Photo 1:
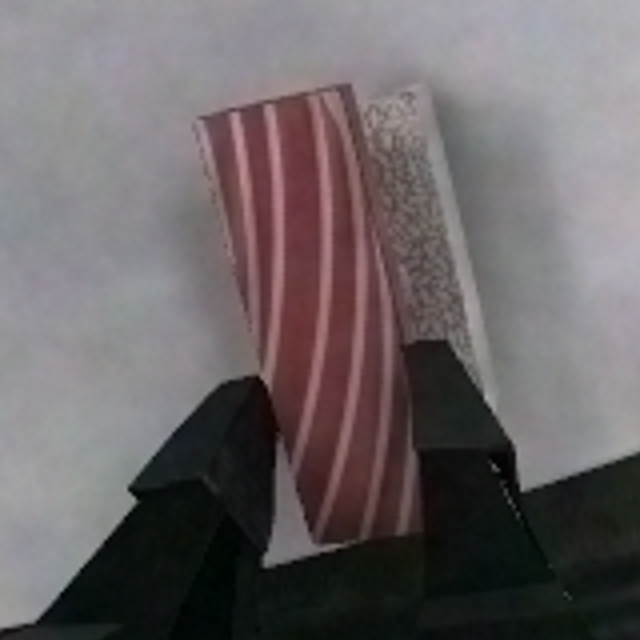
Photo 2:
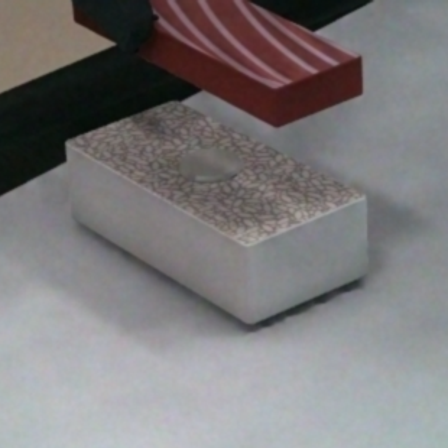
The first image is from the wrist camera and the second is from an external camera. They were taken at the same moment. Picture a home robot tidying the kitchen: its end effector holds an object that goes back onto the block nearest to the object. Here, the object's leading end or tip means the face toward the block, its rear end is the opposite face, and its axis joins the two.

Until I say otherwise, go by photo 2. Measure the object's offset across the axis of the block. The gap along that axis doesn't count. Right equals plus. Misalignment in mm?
1.8 mm
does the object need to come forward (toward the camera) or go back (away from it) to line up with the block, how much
back, 3.4 mm
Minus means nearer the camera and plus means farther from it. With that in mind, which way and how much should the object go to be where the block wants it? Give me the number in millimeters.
+3.4 mm
